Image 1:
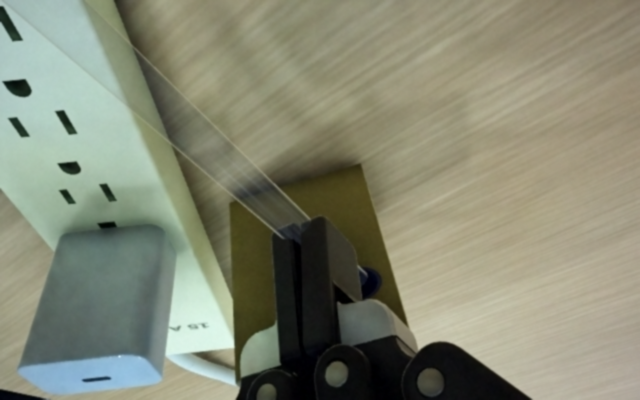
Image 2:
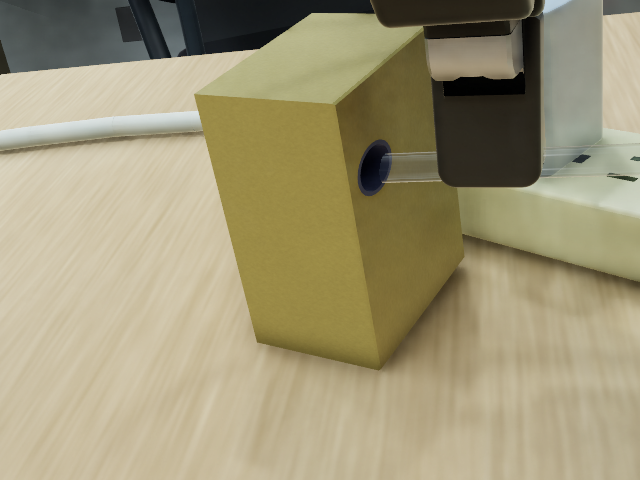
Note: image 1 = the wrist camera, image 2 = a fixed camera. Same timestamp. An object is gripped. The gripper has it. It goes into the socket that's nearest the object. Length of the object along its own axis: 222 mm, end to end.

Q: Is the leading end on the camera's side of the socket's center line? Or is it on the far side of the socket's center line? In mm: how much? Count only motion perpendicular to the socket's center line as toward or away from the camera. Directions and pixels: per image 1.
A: 0 mm
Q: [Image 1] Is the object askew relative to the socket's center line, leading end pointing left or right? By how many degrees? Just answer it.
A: 13.6° right
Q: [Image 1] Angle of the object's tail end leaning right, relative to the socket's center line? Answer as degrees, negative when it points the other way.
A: -13.6
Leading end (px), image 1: (353, 280)
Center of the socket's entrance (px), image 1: (355, 284)
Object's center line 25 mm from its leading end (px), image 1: (315, 246)
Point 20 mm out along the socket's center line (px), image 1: (341, 251)
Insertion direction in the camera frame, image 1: [0.26, 0.61, 0.75]
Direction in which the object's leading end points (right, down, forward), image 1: [0.48, 0.51, 0.72]
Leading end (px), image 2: (384, 168)
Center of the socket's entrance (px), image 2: (375, 167)
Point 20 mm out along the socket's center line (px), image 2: (454, 176)
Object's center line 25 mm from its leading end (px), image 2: (493, 164)
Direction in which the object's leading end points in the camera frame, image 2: [-0.94, 0.01, 0.34]
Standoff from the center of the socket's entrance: 2 mm
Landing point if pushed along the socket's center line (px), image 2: (375, 167)
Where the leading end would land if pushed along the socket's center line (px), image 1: (355, 284)
